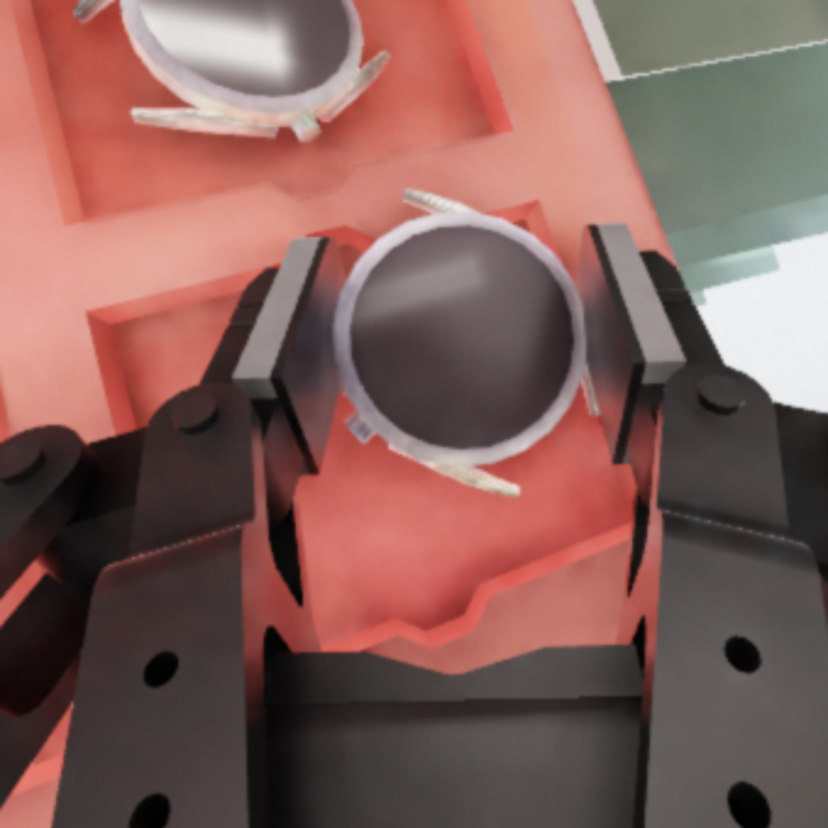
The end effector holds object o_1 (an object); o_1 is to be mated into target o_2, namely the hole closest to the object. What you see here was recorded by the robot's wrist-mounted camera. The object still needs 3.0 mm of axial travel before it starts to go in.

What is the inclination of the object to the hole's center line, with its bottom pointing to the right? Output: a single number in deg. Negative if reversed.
2
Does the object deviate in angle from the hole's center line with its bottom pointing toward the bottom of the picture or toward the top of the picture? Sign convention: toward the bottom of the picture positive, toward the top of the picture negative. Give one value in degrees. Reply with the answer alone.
-4
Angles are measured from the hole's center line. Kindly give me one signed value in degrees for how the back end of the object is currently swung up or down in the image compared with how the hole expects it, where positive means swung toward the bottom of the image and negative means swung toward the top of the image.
+4°
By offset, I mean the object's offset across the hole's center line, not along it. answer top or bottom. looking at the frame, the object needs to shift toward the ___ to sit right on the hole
bottom
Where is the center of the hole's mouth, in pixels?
(386, 425)
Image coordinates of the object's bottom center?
(457, 341)
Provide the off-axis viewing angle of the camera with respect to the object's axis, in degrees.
10°
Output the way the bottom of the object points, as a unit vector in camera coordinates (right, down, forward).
[-0.14, 0.12, 0.98]
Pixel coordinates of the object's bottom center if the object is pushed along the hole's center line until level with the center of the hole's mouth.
(455, 344)
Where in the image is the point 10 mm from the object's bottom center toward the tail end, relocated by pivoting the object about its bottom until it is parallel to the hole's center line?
(466, 331)
